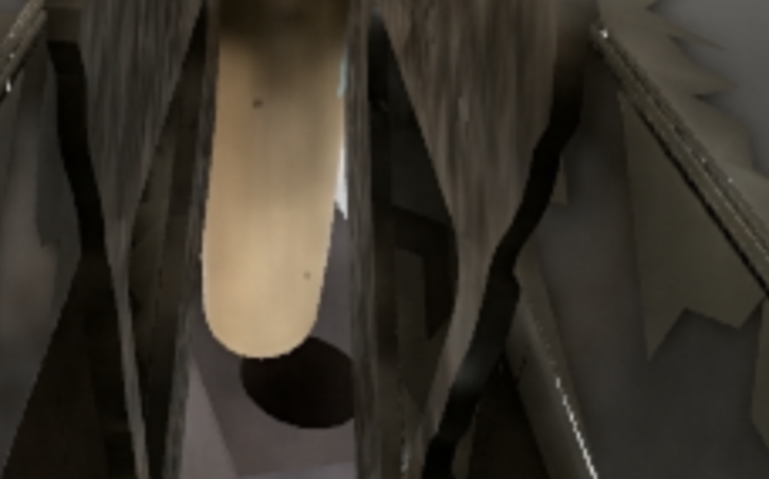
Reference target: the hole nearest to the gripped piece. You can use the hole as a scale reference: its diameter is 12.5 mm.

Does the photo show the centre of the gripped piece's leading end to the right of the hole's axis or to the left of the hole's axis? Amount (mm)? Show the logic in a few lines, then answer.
Leading end at (258, 334), hole at (303, 379)
Gap along the axis ≈ 4.3 mm
Pushed straight in, it lands at (249, 366)
Its miss has a component of 55.3 px to the left
Scale that way ≈ 10.4 px/mm
Offset = 55.3 / 10.4 = 5.3 mm
Final answer: Left, 5.3 mm
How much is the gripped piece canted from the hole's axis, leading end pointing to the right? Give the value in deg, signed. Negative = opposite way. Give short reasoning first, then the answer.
Leading end at (258, 334)
30 mm back along its center line: (276, 71)
If it were straight, that would be at (337, 61)
The difference has a component of 53.9 px to the left
At about 13.09 px/mm, that's 53.9 / 13.09 = 4.1 mm
Its back end leans asin(4.1 / 30) = 8° that way, so its leading end points to the right
Final answer: 8
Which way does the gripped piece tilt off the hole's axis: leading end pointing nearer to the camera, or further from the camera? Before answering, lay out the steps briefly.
Leading end at (258, 334)
30 mm back along its center line: (276, 71)
If it were straight, that would be at (337, 61)
The difference has a component of 22.6 px nearer to the camera
At about 6.6 px/mm, that's 22.6 / 6.6 = 3.4 mm
Its back end leans asin(3.4 / 30) = 7° that way, so its leading end points further from the camera
Final answer: Further
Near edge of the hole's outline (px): (290, 425)
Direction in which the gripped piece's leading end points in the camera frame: [-0.07, 0.71, 0.71]
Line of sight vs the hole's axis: 45 degrees
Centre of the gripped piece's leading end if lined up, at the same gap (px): (314, 348)
